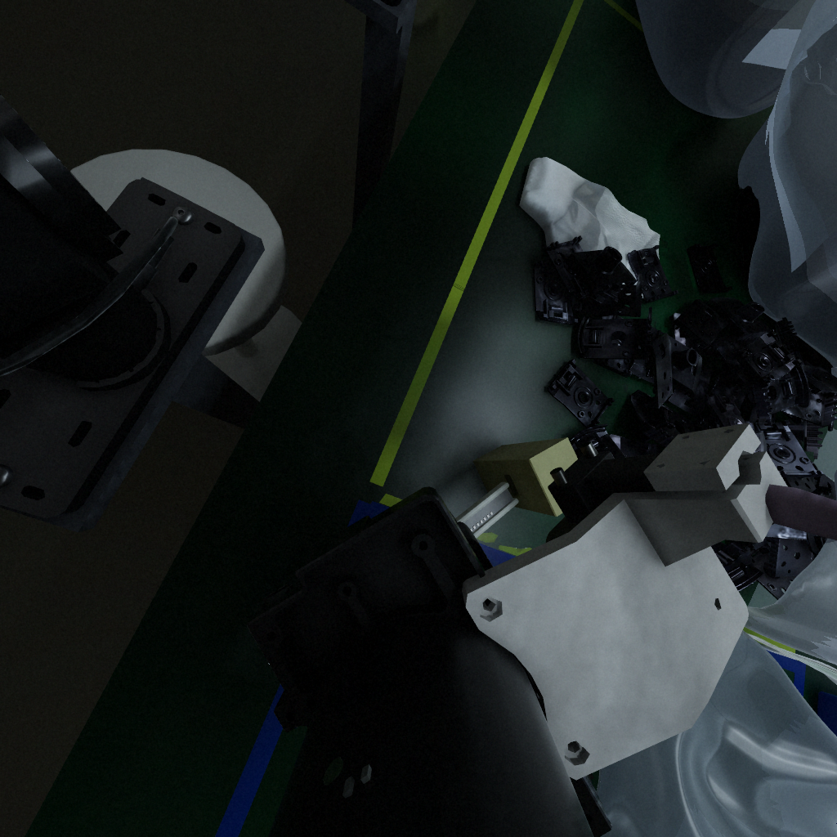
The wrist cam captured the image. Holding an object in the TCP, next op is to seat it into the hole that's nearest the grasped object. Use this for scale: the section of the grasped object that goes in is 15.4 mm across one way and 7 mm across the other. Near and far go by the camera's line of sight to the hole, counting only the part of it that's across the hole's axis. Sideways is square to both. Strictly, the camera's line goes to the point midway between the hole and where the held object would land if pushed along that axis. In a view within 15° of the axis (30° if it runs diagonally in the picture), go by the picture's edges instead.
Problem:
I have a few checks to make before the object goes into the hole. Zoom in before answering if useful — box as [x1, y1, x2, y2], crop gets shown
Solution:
[440, 440, 550, 550]
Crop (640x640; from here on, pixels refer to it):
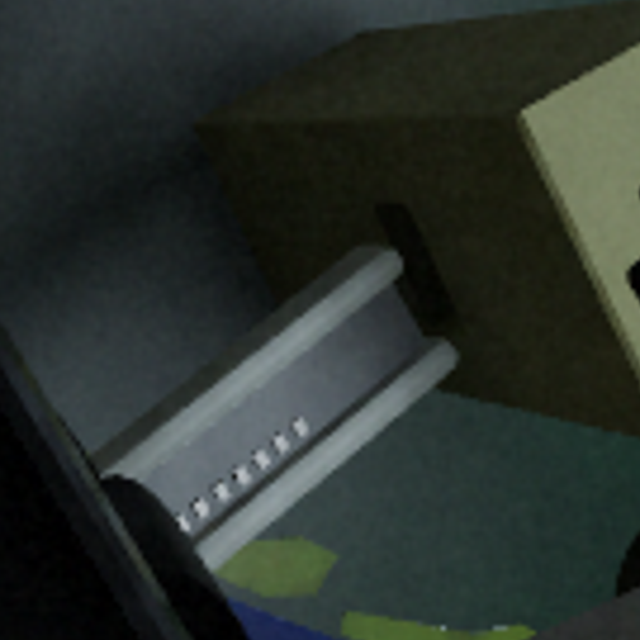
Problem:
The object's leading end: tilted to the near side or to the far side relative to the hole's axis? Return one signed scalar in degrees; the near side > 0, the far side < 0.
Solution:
-4
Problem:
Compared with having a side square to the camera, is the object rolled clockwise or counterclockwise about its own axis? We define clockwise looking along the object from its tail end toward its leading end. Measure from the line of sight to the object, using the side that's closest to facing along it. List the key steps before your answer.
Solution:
Across its leading end, its midline runs from (377, 240) to (448, 360)
Square to the camera, that would run from (365, 244) to (462, 357)
So it's rolled about 22° clockwise
=> Clockwise
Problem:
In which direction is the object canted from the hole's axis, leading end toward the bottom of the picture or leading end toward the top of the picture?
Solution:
Up
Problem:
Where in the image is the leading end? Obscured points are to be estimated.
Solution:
(413, 300)
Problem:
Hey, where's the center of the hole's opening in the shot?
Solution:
(419, 268)
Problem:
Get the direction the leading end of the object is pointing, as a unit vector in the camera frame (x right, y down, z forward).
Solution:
[0.80, -0.47, 0.38]
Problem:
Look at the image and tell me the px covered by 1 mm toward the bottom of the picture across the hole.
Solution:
9.5
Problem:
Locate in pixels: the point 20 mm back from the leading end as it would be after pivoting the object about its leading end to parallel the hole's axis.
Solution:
(264, 387)
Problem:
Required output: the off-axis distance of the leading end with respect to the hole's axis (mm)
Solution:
2.6 mm
